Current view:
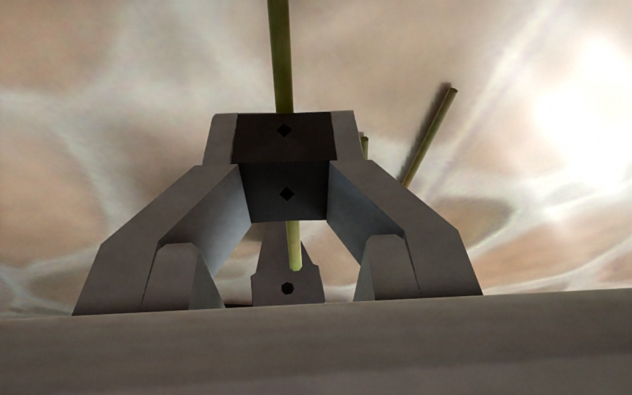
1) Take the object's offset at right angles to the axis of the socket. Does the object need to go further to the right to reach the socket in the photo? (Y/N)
N

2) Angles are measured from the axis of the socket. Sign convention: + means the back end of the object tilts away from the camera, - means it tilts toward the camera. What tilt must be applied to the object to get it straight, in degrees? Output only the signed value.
-5

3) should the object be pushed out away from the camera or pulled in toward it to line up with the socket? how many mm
pushed out away from the camera, 2.8 mm

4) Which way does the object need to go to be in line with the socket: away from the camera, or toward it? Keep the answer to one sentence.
It needs to go away from the camera.
